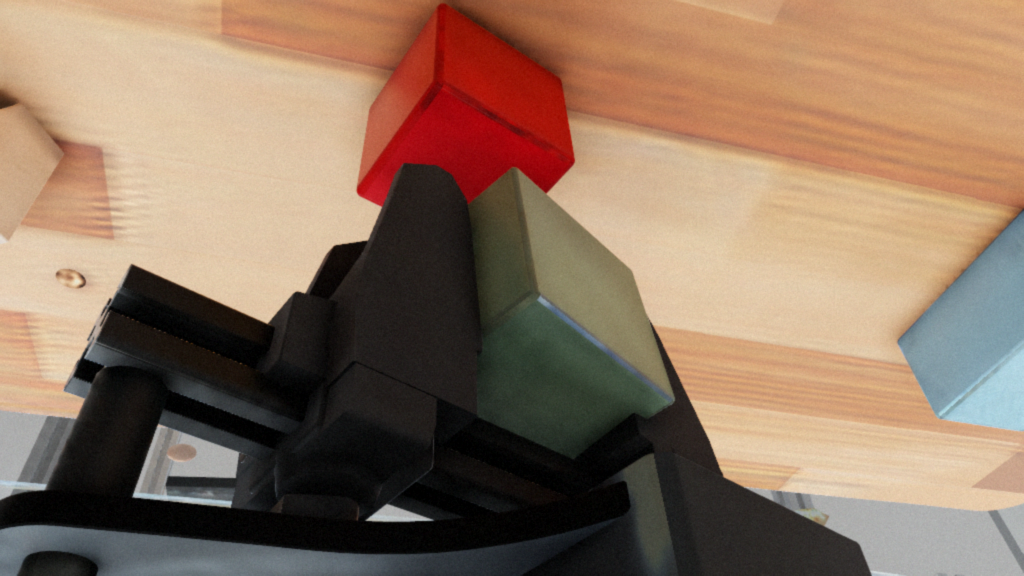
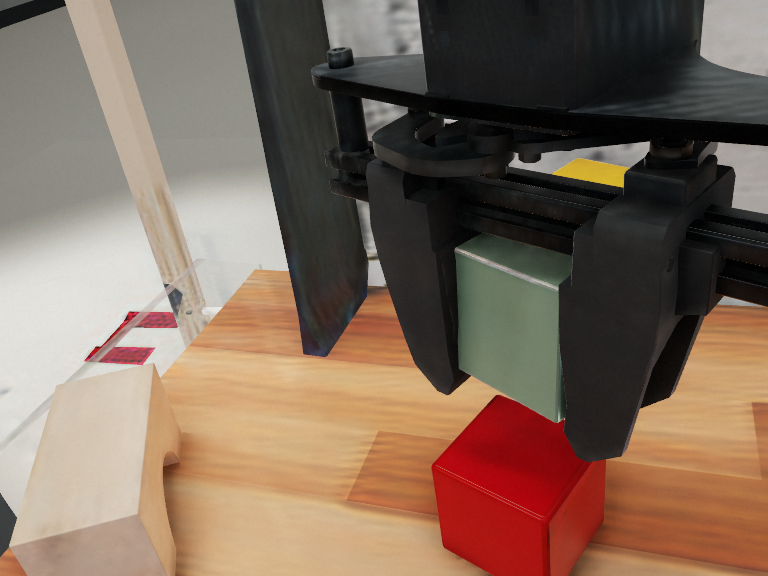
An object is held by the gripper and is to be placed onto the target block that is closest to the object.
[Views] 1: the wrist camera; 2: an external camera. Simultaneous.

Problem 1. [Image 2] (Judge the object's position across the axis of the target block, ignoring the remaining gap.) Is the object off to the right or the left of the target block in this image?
The right
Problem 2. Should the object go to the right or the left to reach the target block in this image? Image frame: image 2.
The left
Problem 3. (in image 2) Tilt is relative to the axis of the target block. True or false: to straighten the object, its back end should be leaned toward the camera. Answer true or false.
true
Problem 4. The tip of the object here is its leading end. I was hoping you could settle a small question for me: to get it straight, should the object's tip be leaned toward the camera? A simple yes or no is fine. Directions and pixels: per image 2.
No
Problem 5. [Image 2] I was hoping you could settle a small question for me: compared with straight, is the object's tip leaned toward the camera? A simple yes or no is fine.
Yes
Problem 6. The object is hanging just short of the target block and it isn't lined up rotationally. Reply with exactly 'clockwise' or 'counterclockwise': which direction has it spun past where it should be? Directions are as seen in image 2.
clockwise
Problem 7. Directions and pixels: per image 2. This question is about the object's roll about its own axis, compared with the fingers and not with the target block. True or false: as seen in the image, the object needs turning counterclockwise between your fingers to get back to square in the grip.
True
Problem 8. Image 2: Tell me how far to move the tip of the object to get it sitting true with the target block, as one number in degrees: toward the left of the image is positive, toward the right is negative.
-2°
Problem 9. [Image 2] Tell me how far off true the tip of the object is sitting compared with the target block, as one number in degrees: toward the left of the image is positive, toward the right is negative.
2°
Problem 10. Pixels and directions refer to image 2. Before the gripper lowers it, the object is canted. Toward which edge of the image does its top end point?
Right
